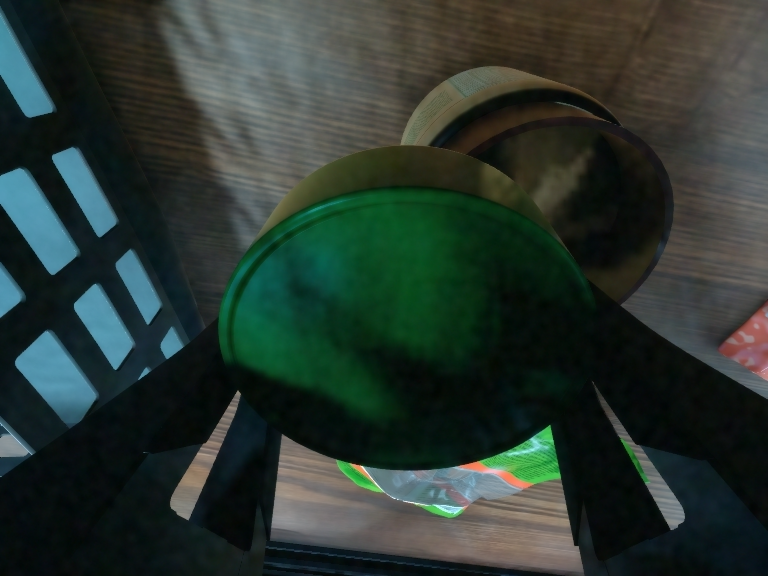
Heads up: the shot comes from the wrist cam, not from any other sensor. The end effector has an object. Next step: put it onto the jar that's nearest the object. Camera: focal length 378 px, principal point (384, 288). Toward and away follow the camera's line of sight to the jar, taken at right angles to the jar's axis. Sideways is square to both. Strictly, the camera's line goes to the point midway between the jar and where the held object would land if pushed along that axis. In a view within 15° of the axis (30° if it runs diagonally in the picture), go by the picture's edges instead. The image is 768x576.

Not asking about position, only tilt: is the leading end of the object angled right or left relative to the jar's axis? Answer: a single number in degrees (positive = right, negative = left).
1
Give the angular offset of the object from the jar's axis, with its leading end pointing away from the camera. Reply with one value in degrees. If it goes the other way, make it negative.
0
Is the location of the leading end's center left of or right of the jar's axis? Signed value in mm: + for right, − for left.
-31.6
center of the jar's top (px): (536, 250)
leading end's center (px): (403, 299)
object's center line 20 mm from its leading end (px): (403, 364)
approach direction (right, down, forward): [0.03, -0.56, 0.83]
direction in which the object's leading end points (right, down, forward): [0.05, -0.56, 0.83]
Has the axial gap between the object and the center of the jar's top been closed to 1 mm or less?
no
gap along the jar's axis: 12.6 mm
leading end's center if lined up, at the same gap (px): (554, 278)
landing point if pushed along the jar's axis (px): (403, 269)
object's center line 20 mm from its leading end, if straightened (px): (405, 364)
